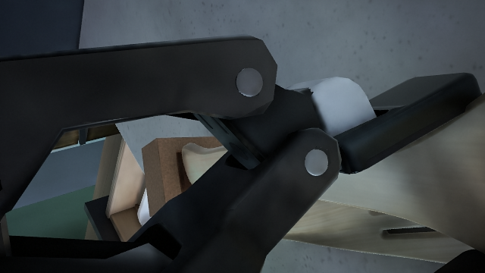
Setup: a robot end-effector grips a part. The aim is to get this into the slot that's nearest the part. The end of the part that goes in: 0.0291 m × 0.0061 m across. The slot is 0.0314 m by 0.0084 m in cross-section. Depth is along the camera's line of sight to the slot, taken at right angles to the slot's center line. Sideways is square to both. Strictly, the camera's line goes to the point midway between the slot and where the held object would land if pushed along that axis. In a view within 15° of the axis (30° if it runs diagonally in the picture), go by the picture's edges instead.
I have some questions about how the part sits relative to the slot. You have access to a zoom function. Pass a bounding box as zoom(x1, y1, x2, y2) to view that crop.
zoom(130, 110, 240, 220)
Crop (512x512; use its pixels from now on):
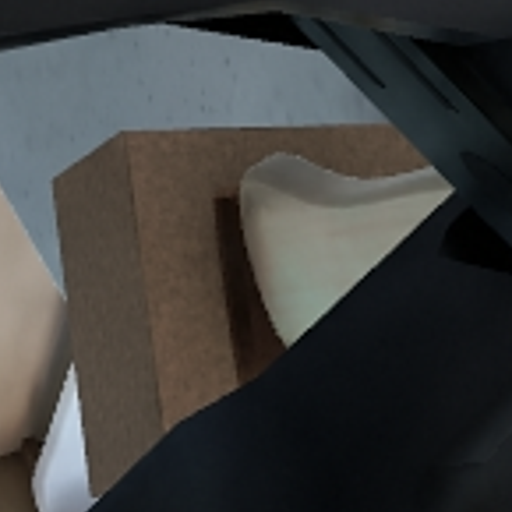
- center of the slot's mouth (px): (251, 289)
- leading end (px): (268, 259)
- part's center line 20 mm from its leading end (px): (317, 264)
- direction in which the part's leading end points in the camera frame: [-0.42, 0.02, 0.91]
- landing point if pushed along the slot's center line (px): (248, 269)
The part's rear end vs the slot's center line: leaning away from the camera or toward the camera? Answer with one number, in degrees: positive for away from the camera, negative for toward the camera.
-12
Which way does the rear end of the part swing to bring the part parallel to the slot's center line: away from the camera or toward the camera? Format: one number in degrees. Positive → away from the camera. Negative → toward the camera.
12
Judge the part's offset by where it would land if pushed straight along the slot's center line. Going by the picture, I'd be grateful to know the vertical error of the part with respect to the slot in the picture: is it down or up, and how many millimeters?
Up, 2.7 mm
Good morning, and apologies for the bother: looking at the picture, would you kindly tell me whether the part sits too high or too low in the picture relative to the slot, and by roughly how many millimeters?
Too high, by 2.7 mm
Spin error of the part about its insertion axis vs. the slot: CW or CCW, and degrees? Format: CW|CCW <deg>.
CCW 15
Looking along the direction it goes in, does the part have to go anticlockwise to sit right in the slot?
No
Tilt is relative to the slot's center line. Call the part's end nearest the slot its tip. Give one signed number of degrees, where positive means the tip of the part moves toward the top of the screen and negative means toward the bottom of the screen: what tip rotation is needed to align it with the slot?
-10
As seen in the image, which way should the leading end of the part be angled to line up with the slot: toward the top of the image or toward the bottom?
bottom
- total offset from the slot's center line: 2.9 mm
